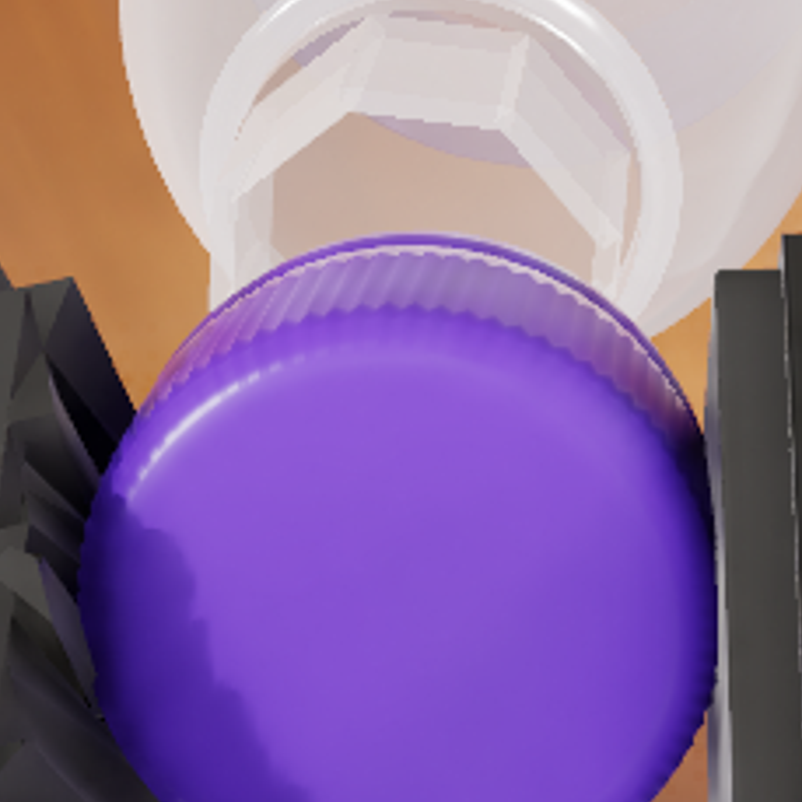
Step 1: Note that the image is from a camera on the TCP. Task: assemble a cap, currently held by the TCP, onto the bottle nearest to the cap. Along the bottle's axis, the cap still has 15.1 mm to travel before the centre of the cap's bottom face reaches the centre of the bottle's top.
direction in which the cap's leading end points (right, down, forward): [-0.01, -0.33, 0.95]
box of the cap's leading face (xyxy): [138, 226, 709, 760]
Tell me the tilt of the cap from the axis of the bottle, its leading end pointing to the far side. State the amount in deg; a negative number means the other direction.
10
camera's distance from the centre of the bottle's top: 12.5 cm
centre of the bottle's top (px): [412, 288]
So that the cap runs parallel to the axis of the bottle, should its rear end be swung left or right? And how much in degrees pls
0°
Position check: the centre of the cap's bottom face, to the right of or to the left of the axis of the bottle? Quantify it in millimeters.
3 mm right
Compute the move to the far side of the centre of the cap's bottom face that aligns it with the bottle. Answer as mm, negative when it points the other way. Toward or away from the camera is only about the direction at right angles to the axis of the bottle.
-5
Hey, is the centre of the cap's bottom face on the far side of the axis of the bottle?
yes
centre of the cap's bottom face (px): [425, 504]
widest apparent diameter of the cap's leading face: 572 px
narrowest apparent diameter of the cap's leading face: 530 px
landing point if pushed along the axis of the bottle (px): [452, 375]
